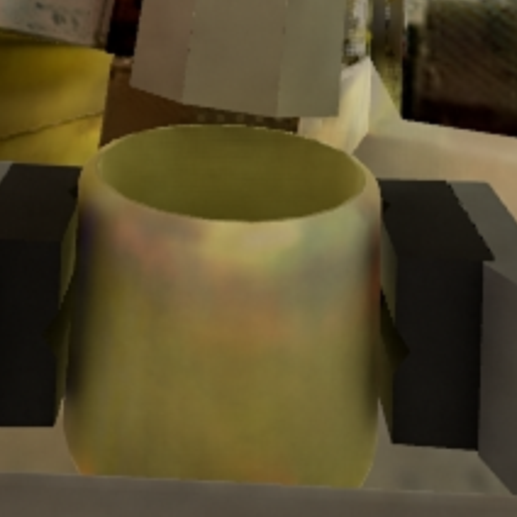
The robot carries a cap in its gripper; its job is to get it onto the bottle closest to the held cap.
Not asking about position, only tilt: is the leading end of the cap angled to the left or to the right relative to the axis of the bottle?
Left
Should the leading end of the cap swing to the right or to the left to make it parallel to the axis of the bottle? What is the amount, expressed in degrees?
Right, 5°
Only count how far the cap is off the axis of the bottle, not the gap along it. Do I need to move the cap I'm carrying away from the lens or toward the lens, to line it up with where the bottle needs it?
I need to move it away from the lens.
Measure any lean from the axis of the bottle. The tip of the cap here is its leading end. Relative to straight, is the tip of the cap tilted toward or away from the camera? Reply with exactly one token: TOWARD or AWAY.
TOWARD
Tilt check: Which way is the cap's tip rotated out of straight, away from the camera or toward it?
The tip is rotated 6° toward the camera.
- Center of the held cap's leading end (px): (229, 163)
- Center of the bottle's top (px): (234, 95)
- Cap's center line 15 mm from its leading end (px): (224, 309)
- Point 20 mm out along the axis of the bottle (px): (215, 266)
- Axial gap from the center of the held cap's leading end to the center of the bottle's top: 5.9 mm
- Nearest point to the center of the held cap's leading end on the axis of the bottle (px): (228, 143)
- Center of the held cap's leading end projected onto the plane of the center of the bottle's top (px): (236, 108)
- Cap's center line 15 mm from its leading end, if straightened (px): (212, 315)
